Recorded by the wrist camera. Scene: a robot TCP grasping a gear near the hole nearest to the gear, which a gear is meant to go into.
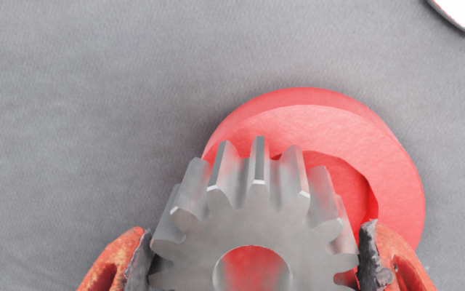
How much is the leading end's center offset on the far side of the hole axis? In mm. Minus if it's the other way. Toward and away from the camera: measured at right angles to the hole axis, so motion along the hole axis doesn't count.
-16
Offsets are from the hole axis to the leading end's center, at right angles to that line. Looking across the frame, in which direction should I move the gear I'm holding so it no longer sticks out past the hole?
To the right.
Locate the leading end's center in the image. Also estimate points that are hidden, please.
[255, 216]
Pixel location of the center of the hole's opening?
[303, 219]
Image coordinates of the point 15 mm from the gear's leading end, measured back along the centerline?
[253, 250]
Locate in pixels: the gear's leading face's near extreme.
[251, 135]
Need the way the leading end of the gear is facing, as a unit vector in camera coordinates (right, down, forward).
[0.07, -0.35, 0.94]
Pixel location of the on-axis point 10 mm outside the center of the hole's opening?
[305, 236]
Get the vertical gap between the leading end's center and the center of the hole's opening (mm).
27
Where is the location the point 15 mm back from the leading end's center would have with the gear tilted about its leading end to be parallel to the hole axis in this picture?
[252, 250]
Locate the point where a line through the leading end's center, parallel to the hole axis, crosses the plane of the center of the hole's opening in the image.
[259, 172]
